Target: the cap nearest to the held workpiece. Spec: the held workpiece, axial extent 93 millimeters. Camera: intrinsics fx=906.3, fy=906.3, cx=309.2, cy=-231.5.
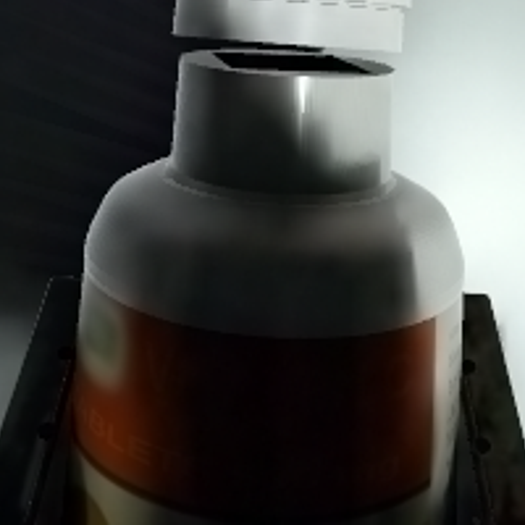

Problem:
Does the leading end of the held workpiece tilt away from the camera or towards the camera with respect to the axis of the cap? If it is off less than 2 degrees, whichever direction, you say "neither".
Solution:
towards
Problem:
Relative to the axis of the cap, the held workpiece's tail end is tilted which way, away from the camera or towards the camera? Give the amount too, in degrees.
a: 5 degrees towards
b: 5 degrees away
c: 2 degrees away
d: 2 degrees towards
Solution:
b
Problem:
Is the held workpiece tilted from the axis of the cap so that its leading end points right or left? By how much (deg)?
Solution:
left, 1 degree
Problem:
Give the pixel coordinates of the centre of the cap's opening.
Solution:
(287, 42)
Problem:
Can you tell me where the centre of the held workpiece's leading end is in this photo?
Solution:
(287, 61)
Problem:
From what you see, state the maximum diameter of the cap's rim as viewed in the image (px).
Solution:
220 px
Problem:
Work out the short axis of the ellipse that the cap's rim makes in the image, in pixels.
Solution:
3 px
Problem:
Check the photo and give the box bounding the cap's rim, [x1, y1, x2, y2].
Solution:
[177, 34, 396, 51]
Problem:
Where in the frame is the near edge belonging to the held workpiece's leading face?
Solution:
(286, 75)
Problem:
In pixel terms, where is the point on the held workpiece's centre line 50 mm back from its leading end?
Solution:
(263, 428)
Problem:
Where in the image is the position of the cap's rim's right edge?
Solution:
(396, 51)
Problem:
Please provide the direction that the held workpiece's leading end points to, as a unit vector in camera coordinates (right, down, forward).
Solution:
[0.06, -0.98, 0.20]
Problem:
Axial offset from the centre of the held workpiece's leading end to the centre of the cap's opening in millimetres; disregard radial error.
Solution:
2.7 mm
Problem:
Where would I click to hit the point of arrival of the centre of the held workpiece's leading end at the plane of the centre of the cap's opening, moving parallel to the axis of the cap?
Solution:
(289, 43)
